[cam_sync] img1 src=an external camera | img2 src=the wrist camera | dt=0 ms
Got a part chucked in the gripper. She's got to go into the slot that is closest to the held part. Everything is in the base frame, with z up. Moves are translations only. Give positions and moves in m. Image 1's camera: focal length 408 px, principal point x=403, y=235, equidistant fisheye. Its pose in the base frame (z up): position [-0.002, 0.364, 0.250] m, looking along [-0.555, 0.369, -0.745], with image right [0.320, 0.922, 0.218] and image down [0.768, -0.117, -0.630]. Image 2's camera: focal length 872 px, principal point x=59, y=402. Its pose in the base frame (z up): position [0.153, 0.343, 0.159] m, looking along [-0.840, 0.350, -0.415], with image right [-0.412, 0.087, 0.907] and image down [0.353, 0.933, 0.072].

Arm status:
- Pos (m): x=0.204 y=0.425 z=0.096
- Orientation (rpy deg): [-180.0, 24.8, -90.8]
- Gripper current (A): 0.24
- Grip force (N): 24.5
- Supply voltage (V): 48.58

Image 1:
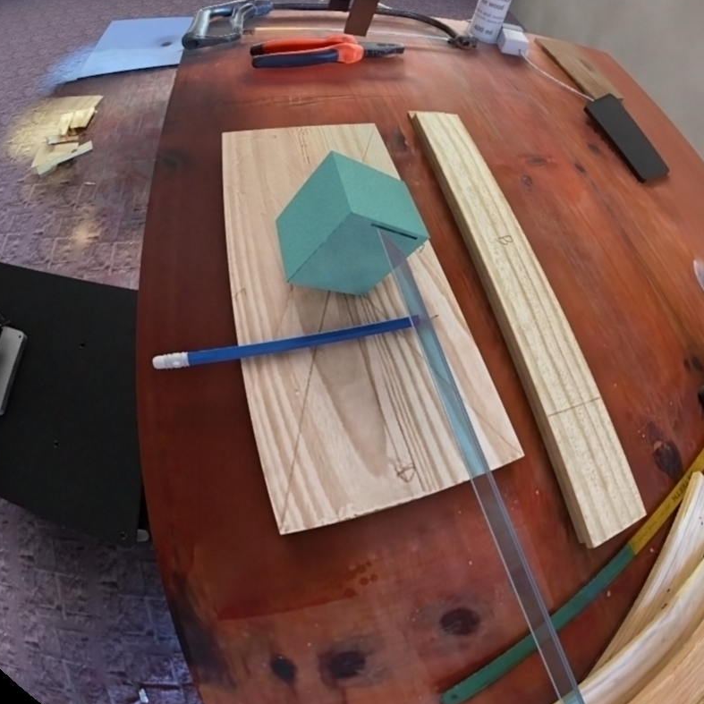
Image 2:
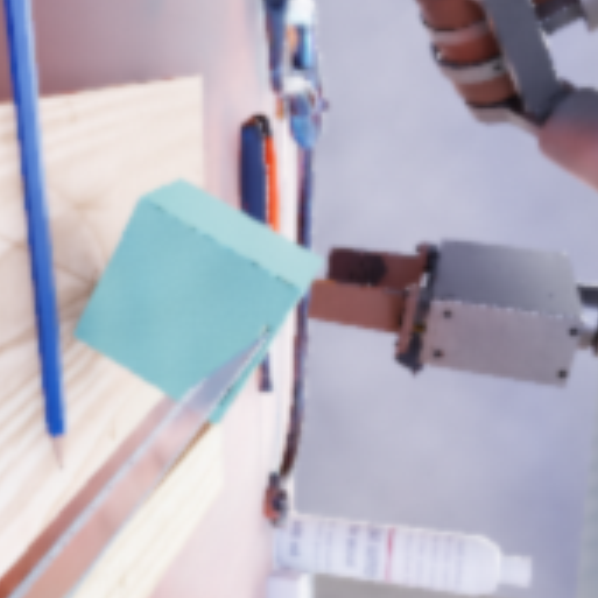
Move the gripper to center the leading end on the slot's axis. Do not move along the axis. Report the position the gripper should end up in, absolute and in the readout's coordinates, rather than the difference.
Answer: x=0.204 y=0.428 z=0.100
